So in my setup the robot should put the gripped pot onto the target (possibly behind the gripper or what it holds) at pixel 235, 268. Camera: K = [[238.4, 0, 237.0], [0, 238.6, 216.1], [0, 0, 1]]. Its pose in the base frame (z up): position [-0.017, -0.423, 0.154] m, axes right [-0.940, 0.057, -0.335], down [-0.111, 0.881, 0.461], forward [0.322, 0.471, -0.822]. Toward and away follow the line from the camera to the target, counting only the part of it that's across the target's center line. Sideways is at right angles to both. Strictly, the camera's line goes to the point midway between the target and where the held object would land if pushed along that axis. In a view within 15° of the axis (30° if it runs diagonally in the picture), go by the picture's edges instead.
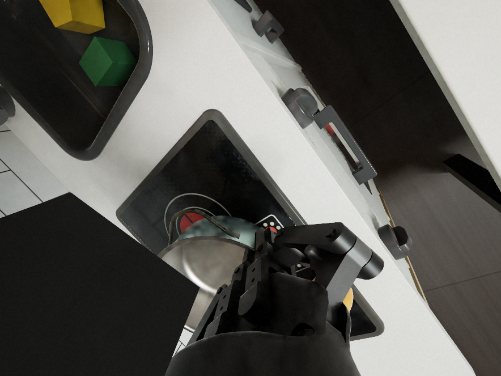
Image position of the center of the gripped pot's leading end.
(229, 259)

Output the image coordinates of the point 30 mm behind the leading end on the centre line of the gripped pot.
(222, 279)

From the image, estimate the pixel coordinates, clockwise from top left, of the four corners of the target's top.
(210, 115), (379, 331), (250, 356), (118, 216)

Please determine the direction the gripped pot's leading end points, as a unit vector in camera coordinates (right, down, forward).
[0.17, -0.47, 0.87]

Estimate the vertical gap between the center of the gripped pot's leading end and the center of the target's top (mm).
14 mm

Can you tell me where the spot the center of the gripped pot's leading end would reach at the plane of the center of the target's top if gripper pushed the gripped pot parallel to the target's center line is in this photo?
(234, 251)

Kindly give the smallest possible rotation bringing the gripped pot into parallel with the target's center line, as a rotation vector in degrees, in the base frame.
[0, 10, 0]

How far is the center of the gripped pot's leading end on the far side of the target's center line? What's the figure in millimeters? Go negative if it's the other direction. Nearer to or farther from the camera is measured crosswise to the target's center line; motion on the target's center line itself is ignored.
-21

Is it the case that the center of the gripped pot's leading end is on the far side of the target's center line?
No

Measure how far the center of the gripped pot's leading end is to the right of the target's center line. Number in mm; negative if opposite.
-11

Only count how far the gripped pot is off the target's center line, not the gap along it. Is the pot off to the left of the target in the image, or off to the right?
It's off to the left.

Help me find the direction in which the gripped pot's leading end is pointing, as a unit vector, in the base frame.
[0.17, 0.00, -0.98]

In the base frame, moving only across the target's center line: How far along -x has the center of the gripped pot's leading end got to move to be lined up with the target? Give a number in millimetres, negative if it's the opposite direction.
0

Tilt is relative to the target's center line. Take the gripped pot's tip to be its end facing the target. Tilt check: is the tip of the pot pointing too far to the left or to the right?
left

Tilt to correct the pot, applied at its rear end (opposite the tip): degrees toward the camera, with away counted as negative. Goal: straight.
-5°

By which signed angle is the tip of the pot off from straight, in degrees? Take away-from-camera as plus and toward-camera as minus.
+5°

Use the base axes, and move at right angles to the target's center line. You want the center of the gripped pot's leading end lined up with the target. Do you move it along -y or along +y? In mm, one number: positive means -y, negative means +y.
-23
